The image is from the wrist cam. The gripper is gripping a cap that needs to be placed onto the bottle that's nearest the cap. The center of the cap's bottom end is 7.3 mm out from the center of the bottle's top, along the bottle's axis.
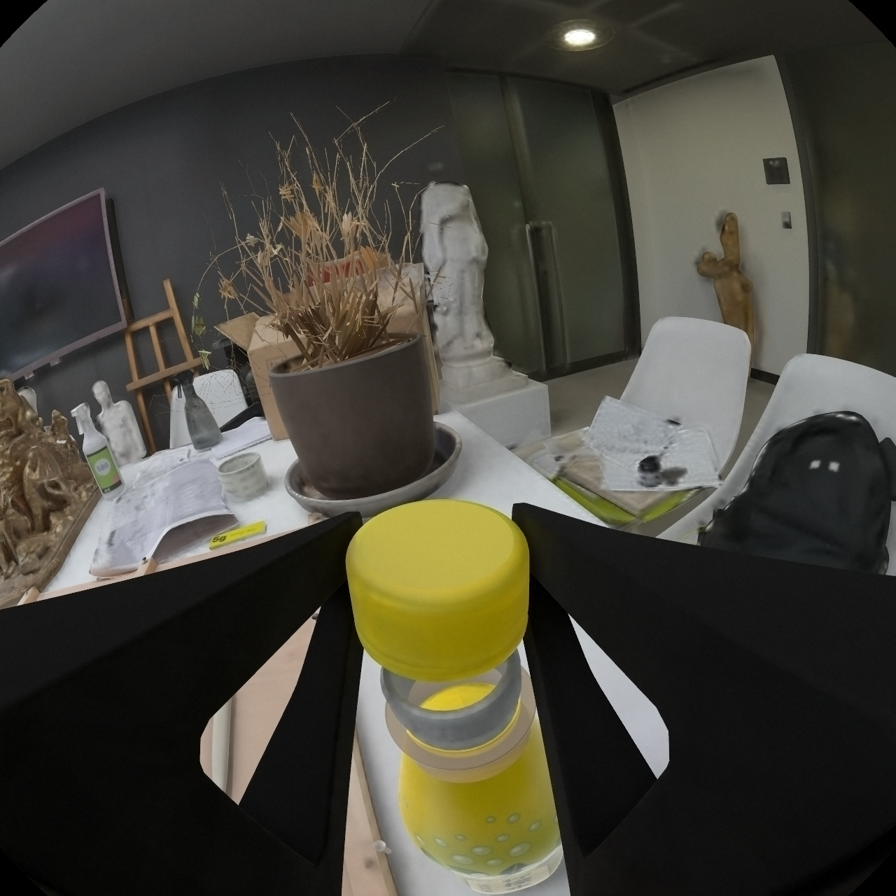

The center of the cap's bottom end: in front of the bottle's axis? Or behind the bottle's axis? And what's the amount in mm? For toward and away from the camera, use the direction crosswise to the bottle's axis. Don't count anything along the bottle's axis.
behind, 4.9 mm
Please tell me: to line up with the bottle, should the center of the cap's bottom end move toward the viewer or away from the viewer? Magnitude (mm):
toward, 4.9 mm
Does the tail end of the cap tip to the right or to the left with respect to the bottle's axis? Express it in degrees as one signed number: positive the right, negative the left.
7
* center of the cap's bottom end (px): x=441, y=617
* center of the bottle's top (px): x=447, y=661
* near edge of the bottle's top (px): x=463, y=718
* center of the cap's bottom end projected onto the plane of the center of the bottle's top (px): x=447, y=641
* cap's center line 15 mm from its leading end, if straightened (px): x=426, y=556
